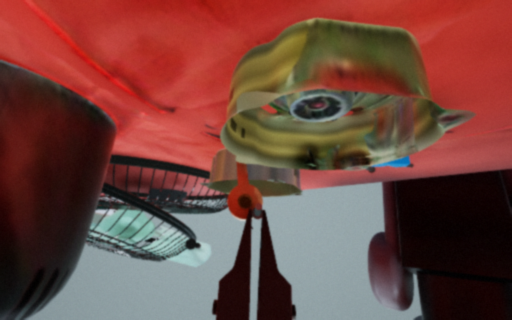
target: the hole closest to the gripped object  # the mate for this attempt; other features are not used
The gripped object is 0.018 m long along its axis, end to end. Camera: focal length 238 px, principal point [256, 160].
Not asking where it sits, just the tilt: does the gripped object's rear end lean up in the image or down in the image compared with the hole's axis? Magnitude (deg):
7° up
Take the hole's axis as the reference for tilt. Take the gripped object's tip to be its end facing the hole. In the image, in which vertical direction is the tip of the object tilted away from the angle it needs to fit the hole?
Down
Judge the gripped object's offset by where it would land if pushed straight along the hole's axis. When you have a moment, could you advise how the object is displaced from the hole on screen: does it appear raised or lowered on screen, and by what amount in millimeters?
Lowered, 6.8 mm
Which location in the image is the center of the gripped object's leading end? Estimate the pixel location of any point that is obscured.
[257, 213]
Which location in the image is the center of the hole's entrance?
[245, 201]
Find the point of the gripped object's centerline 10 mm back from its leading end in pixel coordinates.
[258, 210]
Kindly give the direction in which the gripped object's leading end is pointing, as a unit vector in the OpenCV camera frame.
[-0.03, 0.40, 0.92]
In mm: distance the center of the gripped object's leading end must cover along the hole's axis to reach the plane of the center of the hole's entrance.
Can't tell exactly from nearly end-on: roughly 0 to 8 mm. A look from the side would settle it.
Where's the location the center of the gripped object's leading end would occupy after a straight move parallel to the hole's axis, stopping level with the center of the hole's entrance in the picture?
[257, 213]
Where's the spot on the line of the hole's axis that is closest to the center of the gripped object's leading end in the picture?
[245, 200]
